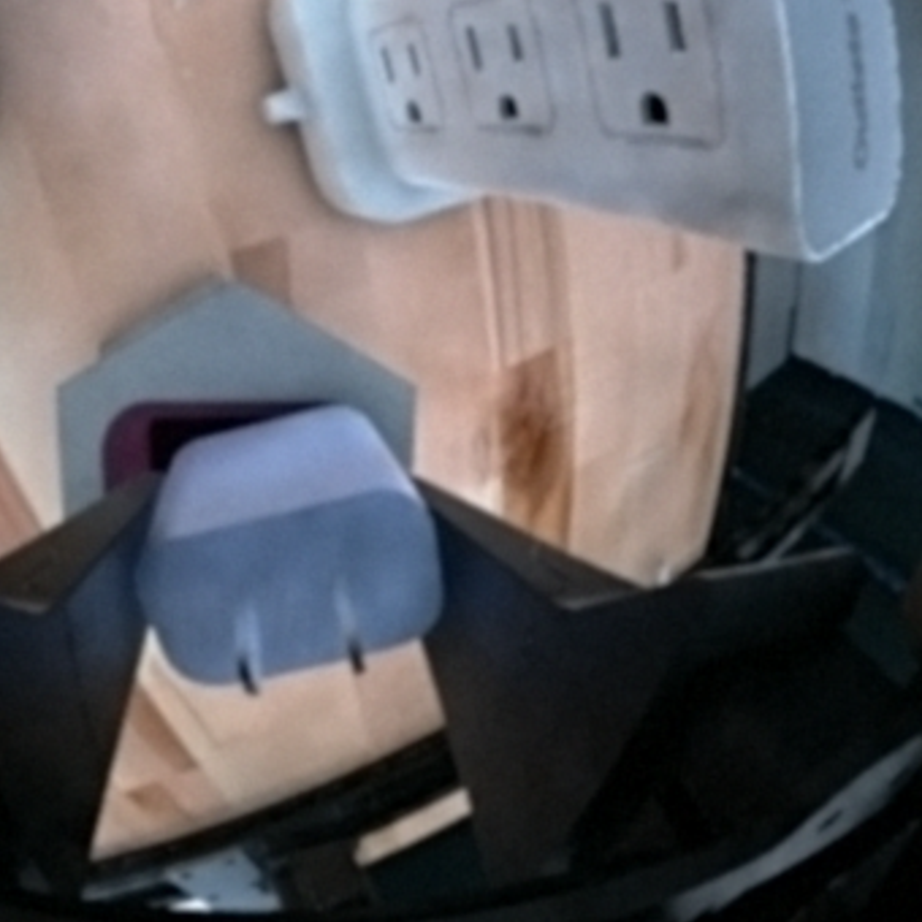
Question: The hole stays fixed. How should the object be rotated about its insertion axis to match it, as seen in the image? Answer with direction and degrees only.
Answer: clockwise 15 degrees
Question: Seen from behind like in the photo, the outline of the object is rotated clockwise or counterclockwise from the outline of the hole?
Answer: counterclockwise
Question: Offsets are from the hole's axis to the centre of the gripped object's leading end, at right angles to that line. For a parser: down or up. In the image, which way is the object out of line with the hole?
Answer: up
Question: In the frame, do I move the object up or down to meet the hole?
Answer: down
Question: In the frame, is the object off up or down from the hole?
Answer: up
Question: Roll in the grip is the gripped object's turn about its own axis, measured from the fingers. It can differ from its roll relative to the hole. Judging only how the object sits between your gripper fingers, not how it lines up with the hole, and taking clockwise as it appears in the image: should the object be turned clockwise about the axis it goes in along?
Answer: Yes
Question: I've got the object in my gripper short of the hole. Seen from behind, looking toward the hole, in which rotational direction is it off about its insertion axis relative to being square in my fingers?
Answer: Counter-clockwise
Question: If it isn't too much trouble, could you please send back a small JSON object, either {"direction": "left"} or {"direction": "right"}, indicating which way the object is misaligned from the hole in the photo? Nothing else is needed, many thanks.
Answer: {"direction": "right"}
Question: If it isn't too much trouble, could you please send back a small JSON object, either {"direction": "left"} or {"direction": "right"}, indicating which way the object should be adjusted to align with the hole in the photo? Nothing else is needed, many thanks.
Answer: {"direction": "left"}
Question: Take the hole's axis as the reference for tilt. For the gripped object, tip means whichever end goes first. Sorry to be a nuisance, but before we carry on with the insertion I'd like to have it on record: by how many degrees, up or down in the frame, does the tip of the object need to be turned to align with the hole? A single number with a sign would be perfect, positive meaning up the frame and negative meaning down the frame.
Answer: -7°
